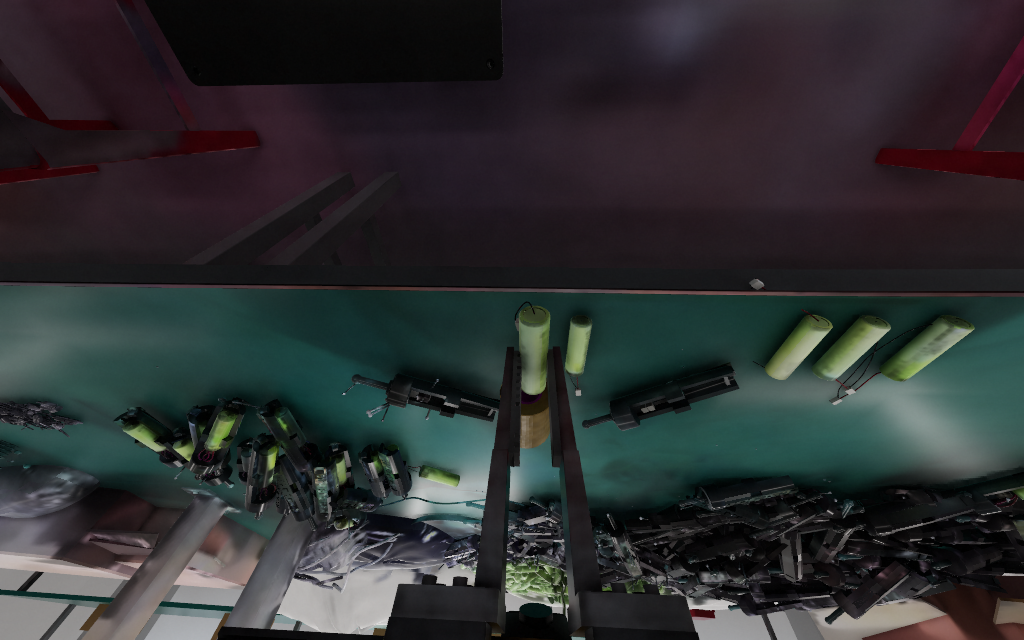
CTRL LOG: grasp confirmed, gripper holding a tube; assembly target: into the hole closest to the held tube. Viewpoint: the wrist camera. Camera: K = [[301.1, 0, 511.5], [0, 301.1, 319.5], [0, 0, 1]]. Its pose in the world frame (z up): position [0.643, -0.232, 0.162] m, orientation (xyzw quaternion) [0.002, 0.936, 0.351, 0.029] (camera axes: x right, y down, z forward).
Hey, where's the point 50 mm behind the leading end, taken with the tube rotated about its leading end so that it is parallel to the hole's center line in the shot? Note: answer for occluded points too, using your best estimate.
(535, 319)
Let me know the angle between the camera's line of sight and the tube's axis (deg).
38.3 degrees
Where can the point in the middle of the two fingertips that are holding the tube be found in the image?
(533, 356)
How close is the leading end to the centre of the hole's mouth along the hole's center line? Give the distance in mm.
10.5 mm
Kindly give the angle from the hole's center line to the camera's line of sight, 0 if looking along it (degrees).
35.6 degrees
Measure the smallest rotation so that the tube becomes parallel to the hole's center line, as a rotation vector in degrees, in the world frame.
[-2, 0, 0]
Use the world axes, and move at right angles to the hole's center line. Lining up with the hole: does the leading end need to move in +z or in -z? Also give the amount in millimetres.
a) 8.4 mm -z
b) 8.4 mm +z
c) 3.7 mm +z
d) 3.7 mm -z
d
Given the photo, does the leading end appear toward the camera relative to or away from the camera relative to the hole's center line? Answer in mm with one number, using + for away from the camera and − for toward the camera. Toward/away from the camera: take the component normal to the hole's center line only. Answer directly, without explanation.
-3.6
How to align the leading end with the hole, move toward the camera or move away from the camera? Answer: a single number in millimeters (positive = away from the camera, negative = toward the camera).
+3.6
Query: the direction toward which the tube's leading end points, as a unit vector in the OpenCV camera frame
[0.03, 0.77, 0.63]
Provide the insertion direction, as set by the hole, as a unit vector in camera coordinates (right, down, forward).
[0.02, 0.75, 0.66]
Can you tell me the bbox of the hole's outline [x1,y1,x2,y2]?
[514, 381, 539, 402]
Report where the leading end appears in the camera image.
(532, 385)
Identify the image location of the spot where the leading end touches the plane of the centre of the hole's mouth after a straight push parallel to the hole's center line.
(532, 396)
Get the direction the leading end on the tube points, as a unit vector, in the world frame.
[-0.01, 1.00, 0.03]
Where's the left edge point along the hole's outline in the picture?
(514, 390)
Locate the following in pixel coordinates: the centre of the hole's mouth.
(527, 391)
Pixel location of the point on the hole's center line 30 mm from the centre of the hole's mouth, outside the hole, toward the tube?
(527, 357)
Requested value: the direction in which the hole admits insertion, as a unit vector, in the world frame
[0.00, 1.00, 0.00]
